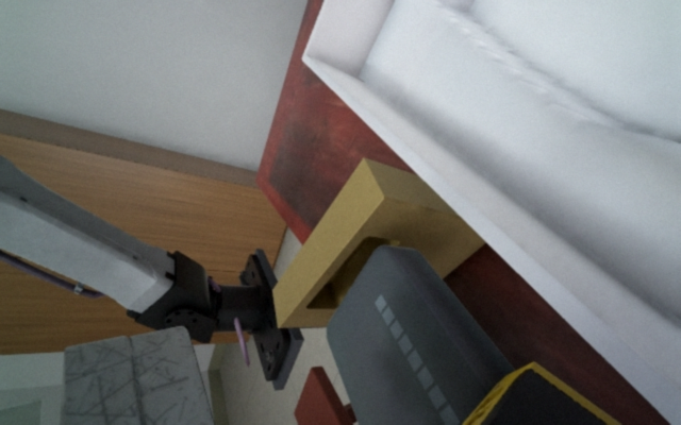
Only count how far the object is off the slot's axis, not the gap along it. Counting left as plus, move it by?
6.2 mm
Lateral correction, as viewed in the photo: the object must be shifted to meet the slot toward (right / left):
Left
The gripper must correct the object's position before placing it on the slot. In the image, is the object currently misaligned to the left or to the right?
To the right
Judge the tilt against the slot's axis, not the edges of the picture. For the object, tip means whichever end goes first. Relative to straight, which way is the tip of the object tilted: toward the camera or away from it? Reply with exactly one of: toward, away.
away
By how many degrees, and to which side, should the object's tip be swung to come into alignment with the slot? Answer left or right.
8 degrees, right
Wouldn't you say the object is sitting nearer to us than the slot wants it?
Yes
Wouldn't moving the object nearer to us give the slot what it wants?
No
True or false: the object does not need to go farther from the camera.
False
